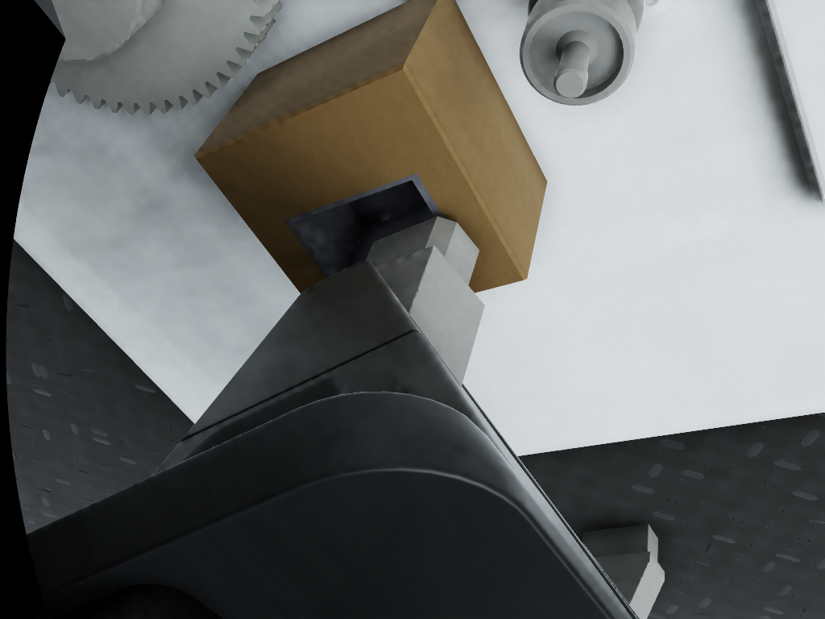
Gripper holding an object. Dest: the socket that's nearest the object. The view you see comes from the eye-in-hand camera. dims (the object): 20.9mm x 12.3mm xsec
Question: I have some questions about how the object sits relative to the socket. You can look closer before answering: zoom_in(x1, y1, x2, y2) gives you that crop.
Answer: zoom_in(110, 0, 570, 460)
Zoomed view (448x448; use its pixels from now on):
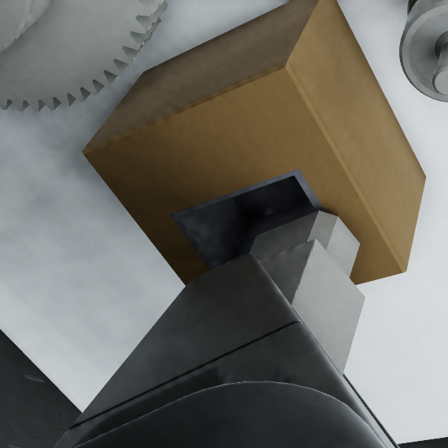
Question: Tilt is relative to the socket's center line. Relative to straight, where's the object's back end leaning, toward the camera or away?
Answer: It's leaning away from the camera.
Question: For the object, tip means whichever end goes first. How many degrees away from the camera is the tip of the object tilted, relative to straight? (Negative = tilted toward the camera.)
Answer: -5°
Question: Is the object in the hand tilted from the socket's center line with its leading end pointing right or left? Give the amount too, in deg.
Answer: 0 degrees
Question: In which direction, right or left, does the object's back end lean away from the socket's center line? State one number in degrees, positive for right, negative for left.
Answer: 0
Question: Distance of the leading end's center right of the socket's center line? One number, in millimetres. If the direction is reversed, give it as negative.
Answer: +7.4
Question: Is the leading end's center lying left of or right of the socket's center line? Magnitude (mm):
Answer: 7.4 mm right
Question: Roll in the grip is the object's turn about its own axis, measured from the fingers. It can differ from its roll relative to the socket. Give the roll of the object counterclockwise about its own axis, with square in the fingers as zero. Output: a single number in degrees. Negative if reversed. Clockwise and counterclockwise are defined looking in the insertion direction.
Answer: +6
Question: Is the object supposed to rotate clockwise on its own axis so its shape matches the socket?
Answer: yes
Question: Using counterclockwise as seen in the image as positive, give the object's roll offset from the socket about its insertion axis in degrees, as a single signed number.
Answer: 7
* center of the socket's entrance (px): (255, 229)
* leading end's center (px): (302, 241)
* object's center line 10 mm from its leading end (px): (284, 287)
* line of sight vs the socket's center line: 42 degrees
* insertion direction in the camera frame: [0.23, -0.67, 0.70]
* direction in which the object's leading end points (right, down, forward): [0.27, -0.72, 0.64]
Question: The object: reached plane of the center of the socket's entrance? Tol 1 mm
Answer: yes
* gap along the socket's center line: 0.9 mm
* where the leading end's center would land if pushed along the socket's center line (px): (303, 237)
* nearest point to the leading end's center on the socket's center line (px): (254, 233)
